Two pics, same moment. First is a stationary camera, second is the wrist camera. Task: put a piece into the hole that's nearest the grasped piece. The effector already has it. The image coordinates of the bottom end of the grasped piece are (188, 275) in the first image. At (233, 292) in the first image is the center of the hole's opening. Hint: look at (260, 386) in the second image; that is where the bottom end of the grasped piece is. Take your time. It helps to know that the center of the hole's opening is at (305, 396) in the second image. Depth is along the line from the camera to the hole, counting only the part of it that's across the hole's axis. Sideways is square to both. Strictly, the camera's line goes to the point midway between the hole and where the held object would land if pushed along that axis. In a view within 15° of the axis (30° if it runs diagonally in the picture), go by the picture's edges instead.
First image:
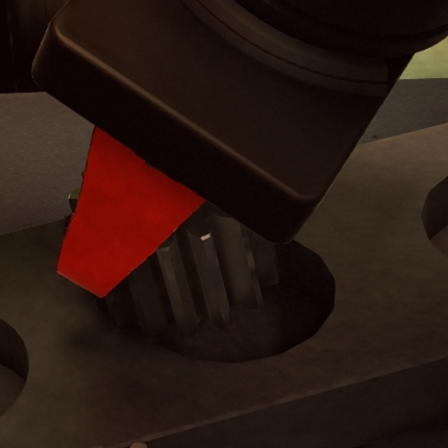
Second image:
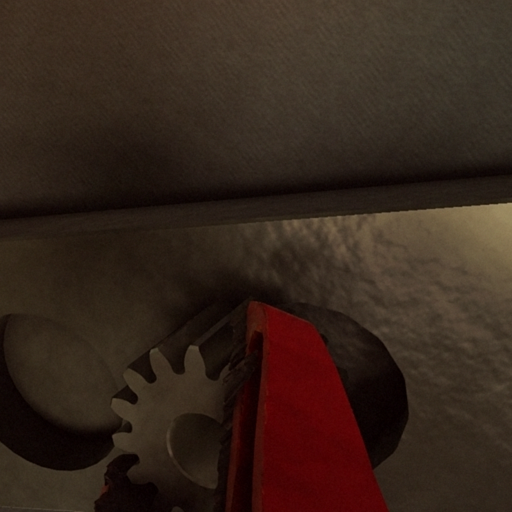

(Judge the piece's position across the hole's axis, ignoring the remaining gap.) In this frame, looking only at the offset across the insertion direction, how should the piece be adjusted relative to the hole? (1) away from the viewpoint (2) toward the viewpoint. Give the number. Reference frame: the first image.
2
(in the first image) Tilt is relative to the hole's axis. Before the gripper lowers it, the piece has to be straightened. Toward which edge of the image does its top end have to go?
Right
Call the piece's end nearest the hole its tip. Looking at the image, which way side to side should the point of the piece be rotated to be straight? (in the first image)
Left
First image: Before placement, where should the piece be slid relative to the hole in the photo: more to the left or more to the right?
It should be slid more to the right.
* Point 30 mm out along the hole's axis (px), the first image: (225, 183)
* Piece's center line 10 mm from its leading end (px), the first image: (179, 240)
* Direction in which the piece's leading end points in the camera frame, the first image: [0.21, 0.77, 0.60]
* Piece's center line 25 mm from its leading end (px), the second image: (203, 450)
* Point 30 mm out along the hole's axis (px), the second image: (265, 483)
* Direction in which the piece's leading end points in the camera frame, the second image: [0.39, -0.28, 0.87]
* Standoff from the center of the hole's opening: 4.1 mm
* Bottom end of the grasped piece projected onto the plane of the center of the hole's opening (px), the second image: (266, 377)
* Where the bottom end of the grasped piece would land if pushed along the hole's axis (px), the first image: (189, 289)
